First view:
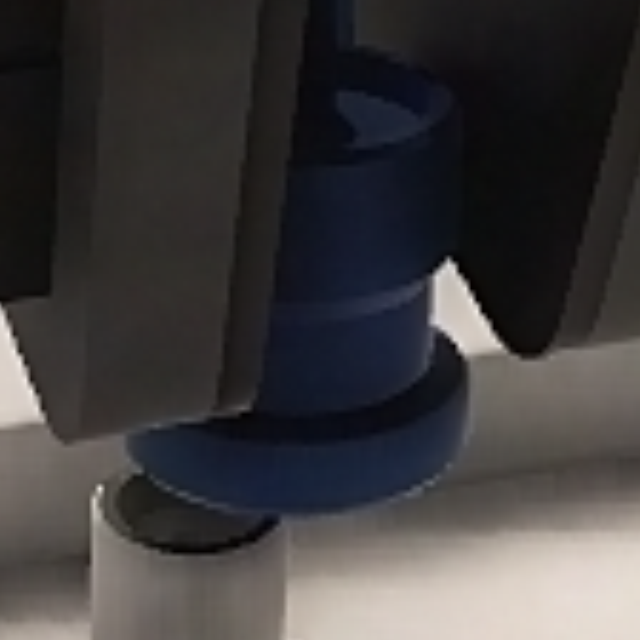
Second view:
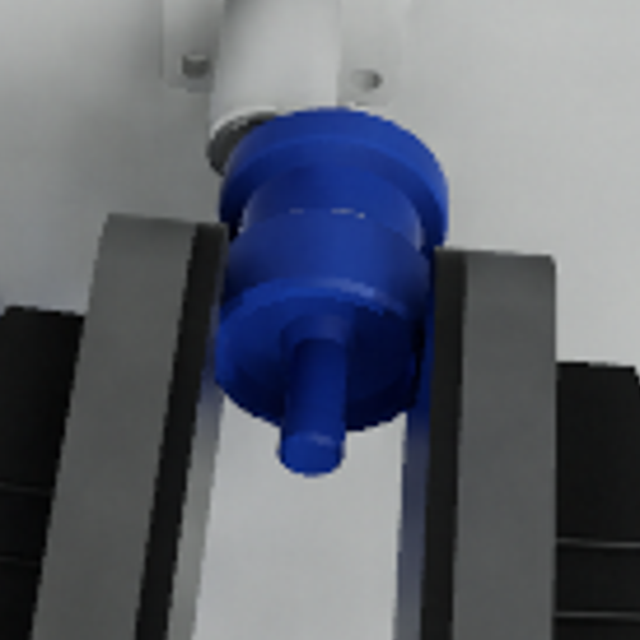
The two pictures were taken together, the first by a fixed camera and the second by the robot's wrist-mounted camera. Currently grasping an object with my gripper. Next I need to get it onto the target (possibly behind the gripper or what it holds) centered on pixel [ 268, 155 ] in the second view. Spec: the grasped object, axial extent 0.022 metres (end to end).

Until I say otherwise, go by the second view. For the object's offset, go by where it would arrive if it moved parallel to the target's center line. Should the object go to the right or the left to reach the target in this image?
The left
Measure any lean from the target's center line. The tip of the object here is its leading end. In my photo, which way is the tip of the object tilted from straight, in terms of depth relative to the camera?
Away from the camera
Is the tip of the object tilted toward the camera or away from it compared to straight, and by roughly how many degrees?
Away from the camera, 5°
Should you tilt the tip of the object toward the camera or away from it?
toward
